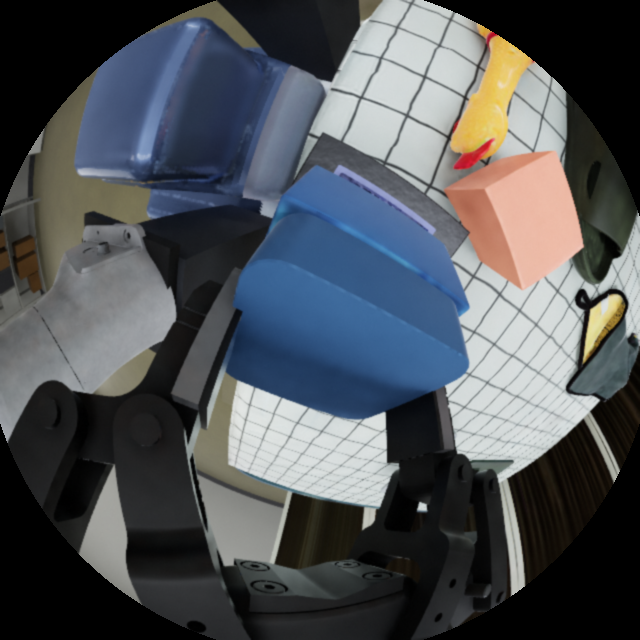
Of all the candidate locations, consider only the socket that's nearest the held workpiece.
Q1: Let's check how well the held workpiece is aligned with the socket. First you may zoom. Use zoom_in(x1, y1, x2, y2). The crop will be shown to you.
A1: zoom_in(190, 140, 500, 450)
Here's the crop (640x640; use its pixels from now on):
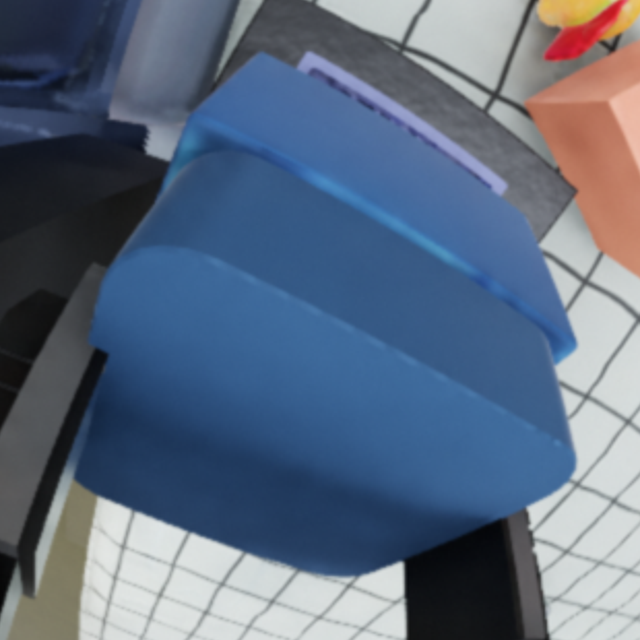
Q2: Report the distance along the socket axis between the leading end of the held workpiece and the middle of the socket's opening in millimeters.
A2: Unclear when looking along the axis: roughly 42 to 58 mm. A side view would settle it.
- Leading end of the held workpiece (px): [326, 243]
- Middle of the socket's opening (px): [349, 210]
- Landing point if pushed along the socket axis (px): [334, 207]
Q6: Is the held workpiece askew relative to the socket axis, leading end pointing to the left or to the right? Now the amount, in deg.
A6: Right, 1.6°
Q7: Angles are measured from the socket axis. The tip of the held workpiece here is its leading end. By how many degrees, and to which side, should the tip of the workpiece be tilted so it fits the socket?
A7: 1.6° to the left
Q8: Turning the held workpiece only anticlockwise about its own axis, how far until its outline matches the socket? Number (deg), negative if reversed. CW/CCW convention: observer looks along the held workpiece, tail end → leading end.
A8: -1.0
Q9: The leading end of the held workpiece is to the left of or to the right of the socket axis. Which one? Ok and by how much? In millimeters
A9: Left, 5 mm
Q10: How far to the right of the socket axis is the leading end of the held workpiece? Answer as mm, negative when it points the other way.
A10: -5
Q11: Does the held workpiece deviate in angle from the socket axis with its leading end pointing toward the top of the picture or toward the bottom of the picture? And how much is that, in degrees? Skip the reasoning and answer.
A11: Up, 18.7°
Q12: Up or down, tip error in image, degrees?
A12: Up 18.7°
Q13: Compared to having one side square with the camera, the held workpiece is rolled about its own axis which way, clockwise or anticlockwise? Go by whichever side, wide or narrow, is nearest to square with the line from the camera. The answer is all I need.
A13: Clockwise
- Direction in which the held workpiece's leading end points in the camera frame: [0.18, -0.74, 0.65]
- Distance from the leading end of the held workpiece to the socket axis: 5 mm
